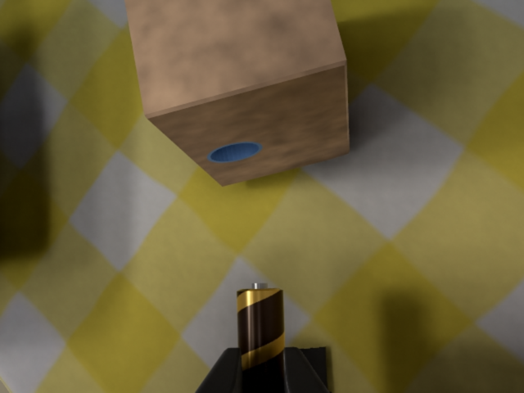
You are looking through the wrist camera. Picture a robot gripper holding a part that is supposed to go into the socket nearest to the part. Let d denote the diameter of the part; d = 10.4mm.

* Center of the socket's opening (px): (234, 152)
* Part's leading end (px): (259, 283)
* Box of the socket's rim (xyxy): [210, 143, 258, 161]
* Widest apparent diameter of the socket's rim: 49 px
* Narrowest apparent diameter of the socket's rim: 16 px
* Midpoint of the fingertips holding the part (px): (263, 370)
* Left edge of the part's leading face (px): (237, 283)
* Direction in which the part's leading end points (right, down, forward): [-0.03, -0.99, 0.16]
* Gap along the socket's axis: 31.6 mm
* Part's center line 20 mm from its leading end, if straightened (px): (279, 375)
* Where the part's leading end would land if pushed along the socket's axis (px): (232, 150)

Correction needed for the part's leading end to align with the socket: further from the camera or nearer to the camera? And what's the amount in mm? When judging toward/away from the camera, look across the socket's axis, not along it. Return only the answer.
Further, 1.8 mm

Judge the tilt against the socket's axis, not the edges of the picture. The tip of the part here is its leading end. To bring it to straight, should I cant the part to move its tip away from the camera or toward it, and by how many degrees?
Tip away from the camera, 4°

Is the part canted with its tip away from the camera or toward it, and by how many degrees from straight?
Tip toward the camera, 4°

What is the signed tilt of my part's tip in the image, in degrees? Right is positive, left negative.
10°

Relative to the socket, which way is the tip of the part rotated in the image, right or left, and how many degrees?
Right, 10 degrees
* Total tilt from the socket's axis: 11°
